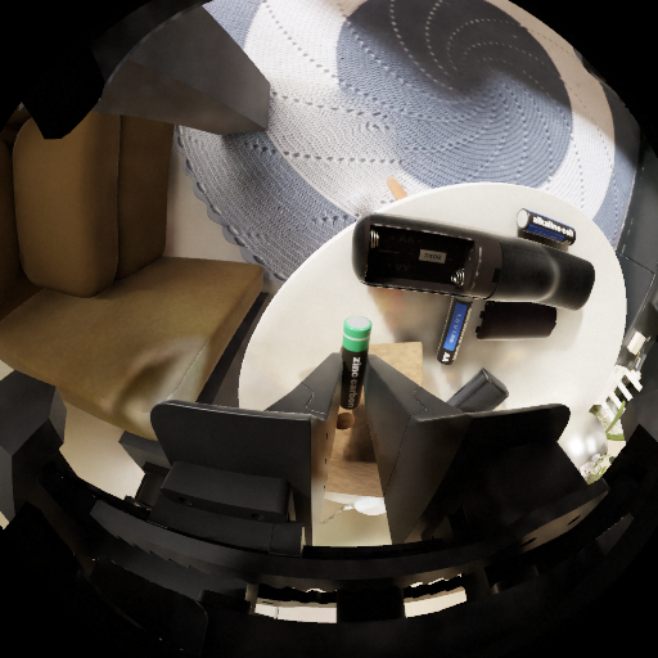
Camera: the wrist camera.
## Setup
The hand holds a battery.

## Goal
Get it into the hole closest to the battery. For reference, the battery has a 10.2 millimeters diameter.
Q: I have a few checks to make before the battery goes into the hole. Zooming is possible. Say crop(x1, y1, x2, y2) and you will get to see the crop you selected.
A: crop(260, 330, 390, 460)
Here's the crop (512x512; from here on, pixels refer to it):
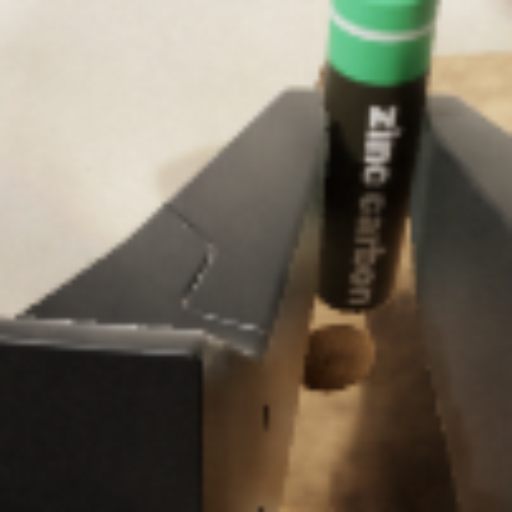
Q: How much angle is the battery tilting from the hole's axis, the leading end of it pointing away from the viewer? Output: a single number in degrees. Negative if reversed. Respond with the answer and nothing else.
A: 5
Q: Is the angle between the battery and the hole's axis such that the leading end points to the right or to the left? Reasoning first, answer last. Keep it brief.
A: Leading end at (351, 288)
30 mm back along its center line: (375, 89)
If it were straight, that would be at (297, 89)
The difference has a component of 73.9 px to the right
At about 10.13 px/mm, that's 73.9 / 10.13 = 7.3 mm
Its rear end leans asin(7.3 / 30) = 14° that way, so its leading end points to the left
Answer: Left
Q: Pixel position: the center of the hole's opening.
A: (332, 357)
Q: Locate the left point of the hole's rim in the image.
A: (289, 369)
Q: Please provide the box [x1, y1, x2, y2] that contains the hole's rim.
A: [289, 324, 375, 392]
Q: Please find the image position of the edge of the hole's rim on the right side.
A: (374, 345)
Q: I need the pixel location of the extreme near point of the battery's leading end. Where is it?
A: (360, 321)
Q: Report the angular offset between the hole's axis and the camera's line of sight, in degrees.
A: 39°
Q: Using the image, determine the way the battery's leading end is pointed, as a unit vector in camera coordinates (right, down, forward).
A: [-0.03, 0.83, 0.55]
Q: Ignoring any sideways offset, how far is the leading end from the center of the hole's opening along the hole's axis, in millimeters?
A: 13.0 mm
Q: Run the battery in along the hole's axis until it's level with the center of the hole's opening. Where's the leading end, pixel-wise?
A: (369, 355)
